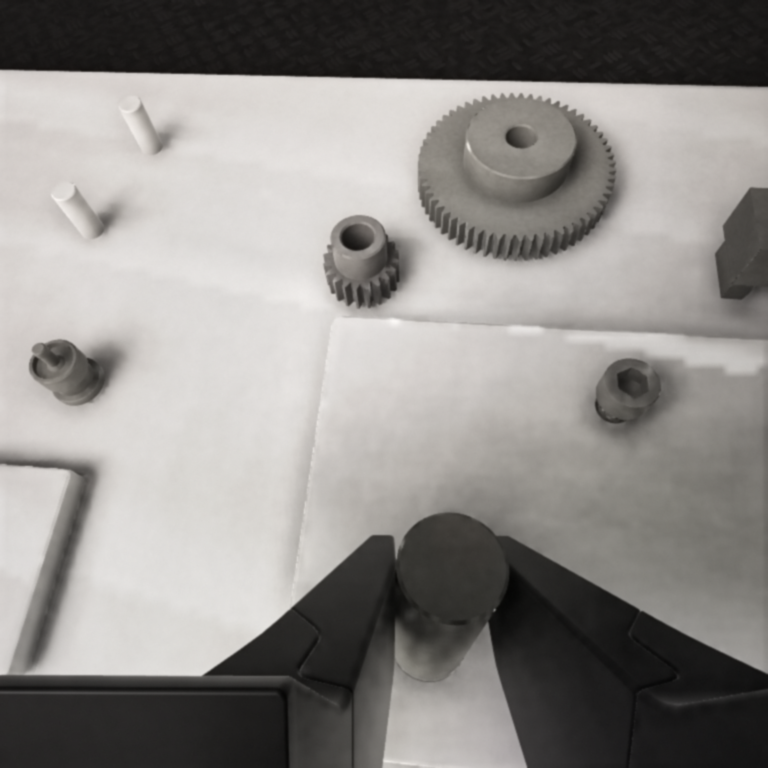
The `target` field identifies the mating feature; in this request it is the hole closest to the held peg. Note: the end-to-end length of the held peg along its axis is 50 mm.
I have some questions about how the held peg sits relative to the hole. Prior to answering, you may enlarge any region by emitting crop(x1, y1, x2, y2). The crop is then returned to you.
crop(330, 580, 510, 760)
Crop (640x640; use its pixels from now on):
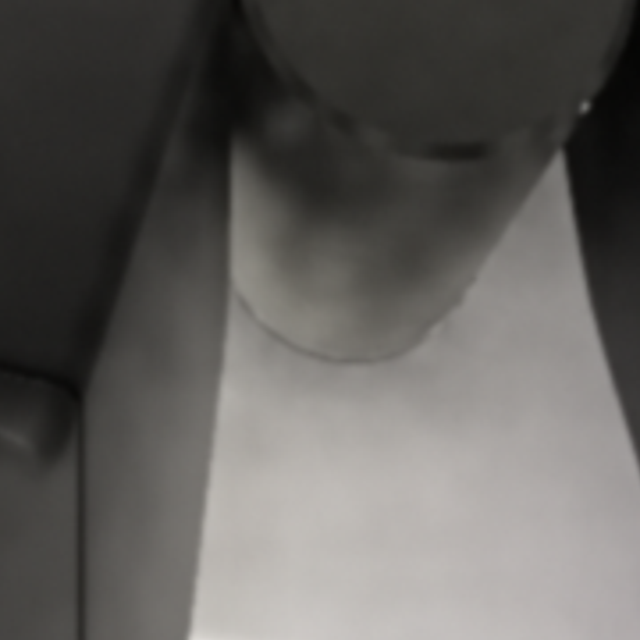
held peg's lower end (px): (348, 206)
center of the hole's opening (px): (350, 208)
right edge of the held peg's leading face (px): (484, 207)
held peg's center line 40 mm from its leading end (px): (413, 14)
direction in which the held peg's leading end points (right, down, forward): [-0.01, 0.56, 0.83]
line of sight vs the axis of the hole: 1.9 degrees
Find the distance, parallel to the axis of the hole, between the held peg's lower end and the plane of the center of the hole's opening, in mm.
Hard to tell from nearly end-on: about 0 to 13 mm. A side view would help.
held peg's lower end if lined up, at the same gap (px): (352, 205)
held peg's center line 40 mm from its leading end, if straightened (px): (366, 179)
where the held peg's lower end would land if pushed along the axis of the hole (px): (346, 209)
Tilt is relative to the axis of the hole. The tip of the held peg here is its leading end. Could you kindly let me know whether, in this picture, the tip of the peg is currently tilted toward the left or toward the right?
The tip is tilted toward the left.
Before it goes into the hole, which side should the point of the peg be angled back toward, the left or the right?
It should be angled back toward the right.
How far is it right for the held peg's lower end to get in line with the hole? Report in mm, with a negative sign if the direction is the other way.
+0.2
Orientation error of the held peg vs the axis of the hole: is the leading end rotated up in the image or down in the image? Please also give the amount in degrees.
down, 9.6 degrees
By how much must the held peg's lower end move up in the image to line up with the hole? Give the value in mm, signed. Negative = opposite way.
+0.1
